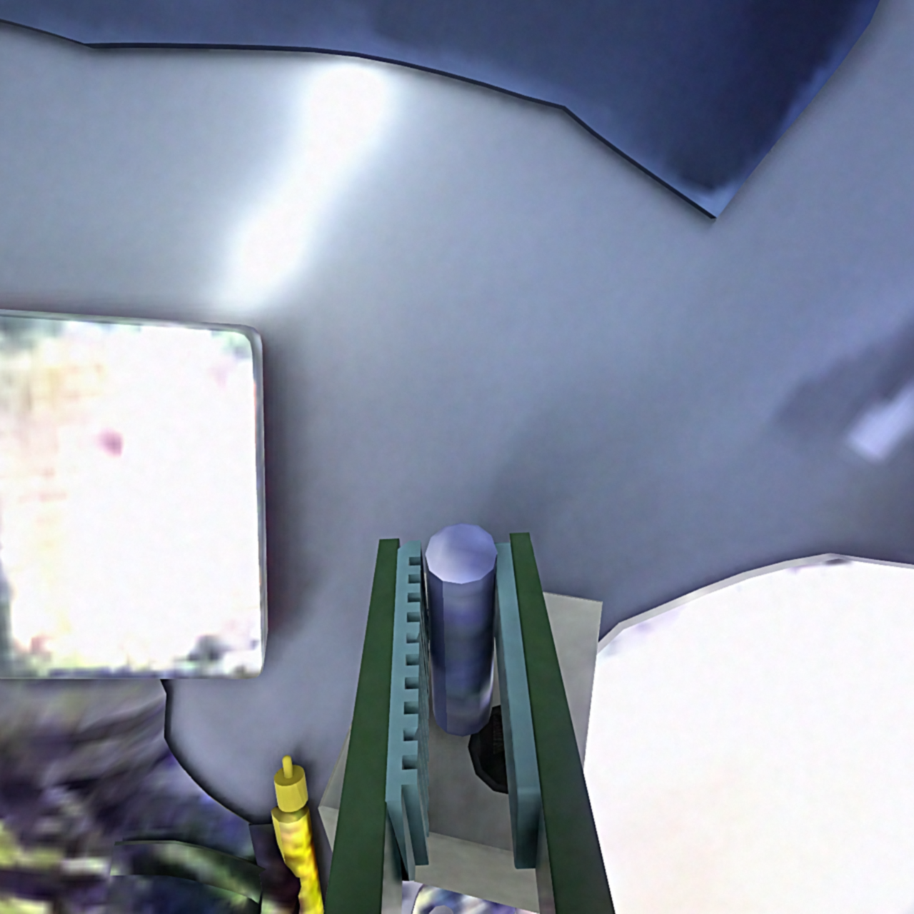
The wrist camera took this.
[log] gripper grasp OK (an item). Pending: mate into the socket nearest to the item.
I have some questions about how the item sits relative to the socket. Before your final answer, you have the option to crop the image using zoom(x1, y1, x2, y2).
zoom(250, 490, 630, 870)
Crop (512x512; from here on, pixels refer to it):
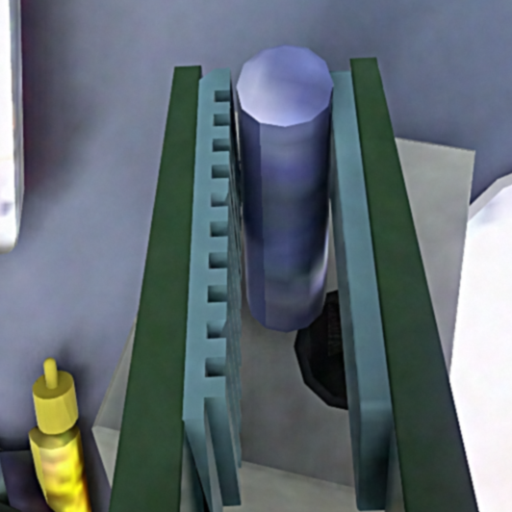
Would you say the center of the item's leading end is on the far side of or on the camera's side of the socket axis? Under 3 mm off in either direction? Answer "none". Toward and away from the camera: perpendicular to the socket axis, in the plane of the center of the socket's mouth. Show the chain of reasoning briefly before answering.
Leading end at (286, 299), socket at (356, 345)
Gap along the axis ≈ 14.4 mm
Pushed straight in, it lands at (289, 348)
Its miss has a component of 2.9 px towards the camera
Scale that way ≈ 5.8 px/mm
Offset = 2.9 / 5.8 = 0.5 mm
=> none
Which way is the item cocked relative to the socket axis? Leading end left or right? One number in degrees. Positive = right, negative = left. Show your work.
Leading end at (286, 299)
30 mm back along its center line: (283, 164)
If it were straight, that would be at (280, 175)
The difference has a component of 3.1 px right
At about 7.43 px/mm, that's 3.1 / 7.43 = 0.4 mm
Its tail end leans asin(0.4 / 30) = 1° that way, so its leading end points left
=> -1
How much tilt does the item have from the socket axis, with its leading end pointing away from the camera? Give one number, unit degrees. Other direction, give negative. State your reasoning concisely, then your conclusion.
Leading end at (286, 299)
30 mm back along its center line: (283, 164)
If it were straight, that would be at (280, 175)
The difference has a component of 11.3 px away from the camera
At about 5.95 px/mm, that's 11.3 / 5.95 = 1.9 mm
Its tail end leans asin(1.9 / 30) = 4° that way, so its leading end points towards the camera
=> -4
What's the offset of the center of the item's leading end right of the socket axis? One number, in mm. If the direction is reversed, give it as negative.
-10.9
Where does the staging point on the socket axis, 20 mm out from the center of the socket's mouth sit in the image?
(358, 275)
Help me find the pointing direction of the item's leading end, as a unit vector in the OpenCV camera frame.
[0.02, 0.81, 0.58]
